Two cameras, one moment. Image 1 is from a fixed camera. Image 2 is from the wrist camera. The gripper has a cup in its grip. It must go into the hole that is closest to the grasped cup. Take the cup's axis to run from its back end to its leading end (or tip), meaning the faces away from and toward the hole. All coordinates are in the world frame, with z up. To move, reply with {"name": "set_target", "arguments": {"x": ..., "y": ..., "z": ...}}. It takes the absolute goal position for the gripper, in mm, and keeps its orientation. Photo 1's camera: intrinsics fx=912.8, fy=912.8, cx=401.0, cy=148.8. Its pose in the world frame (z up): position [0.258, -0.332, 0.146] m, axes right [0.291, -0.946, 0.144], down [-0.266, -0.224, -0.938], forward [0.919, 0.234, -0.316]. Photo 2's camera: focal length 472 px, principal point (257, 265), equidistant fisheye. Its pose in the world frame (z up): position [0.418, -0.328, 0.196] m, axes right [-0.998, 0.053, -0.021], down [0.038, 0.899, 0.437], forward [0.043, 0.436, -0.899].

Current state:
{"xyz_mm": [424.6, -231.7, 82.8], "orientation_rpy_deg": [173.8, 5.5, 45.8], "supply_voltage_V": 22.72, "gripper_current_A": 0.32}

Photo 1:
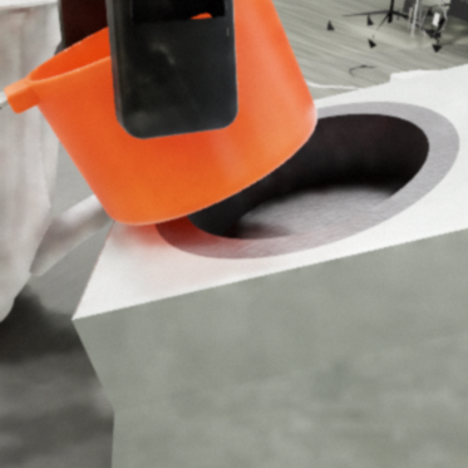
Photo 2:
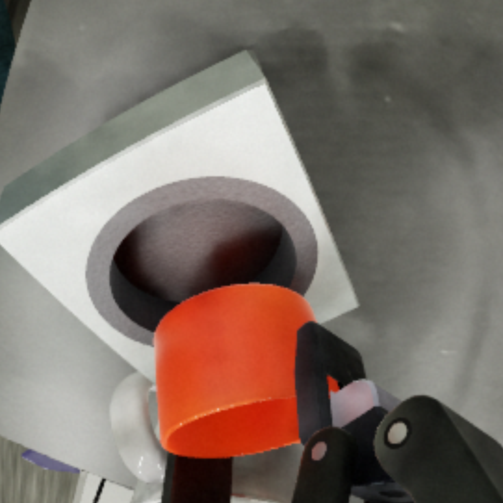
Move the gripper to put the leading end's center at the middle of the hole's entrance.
{"name": "set_target", "arguments": {"x": 431.5, "y": -250.0, "z": 84.6}}
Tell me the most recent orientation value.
[173.8, 5.5, 45.8]
